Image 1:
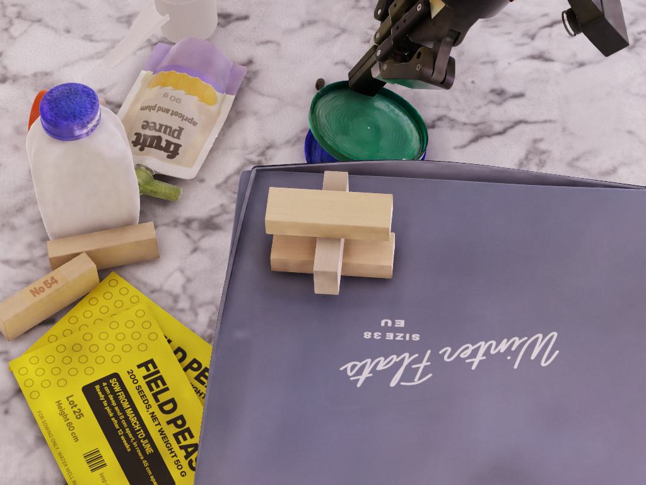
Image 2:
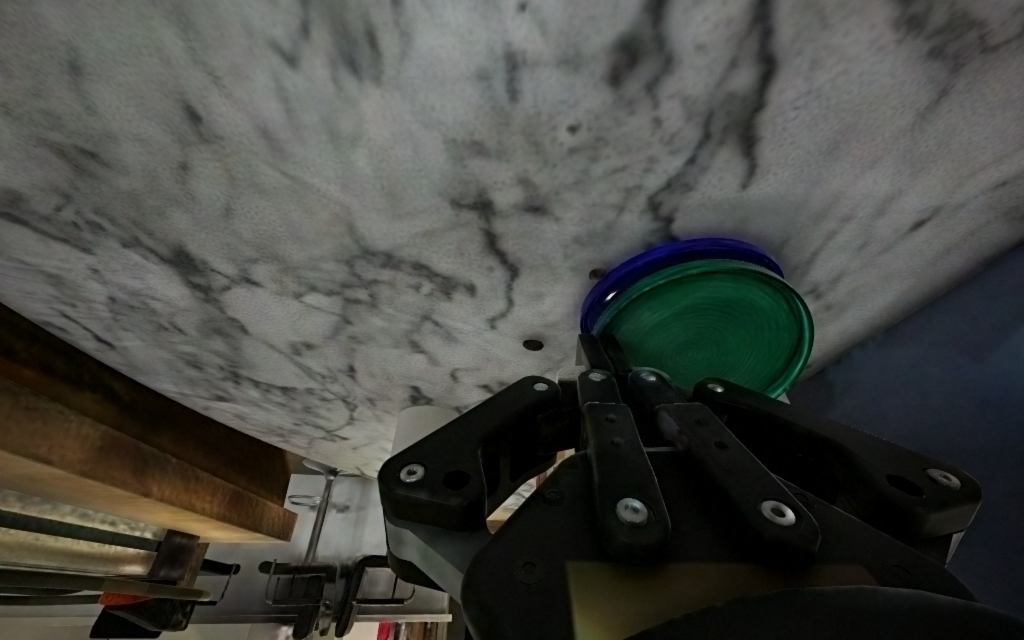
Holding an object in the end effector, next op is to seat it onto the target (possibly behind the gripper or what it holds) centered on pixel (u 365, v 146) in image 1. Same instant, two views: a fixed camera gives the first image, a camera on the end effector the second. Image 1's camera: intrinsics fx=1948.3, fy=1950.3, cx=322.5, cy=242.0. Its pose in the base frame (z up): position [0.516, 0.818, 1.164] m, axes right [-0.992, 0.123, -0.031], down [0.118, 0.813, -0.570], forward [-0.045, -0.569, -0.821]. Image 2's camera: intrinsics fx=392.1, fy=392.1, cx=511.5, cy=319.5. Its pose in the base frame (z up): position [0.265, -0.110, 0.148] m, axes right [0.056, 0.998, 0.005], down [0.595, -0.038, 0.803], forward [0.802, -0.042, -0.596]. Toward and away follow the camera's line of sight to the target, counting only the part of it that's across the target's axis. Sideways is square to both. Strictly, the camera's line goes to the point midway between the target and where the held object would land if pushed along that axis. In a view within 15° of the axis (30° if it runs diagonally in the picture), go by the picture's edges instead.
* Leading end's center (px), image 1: (366, 130)
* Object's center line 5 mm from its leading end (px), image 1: (368, 125)
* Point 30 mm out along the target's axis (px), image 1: (364, 121)
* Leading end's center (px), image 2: (688, 351)
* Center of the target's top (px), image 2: (676, 317)
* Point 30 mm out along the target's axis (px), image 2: (694, 375)
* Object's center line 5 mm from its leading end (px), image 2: (692, 359)
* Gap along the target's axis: 19.1 mm
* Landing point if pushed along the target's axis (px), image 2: (677, 316)
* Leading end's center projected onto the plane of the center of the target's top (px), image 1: (367, 146)

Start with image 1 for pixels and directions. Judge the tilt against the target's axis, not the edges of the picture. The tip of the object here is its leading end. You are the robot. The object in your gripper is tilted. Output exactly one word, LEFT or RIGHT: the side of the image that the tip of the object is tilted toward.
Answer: LEFT

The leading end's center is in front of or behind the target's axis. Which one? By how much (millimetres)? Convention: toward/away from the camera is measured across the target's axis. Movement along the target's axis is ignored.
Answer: 0.1 mm behind

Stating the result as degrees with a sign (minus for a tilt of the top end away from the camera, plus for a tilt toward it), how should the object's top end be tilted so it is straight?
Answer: +8°

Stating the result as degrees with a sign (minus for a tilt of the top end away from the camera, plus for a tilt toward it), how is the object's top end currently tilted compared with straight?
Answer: -8°
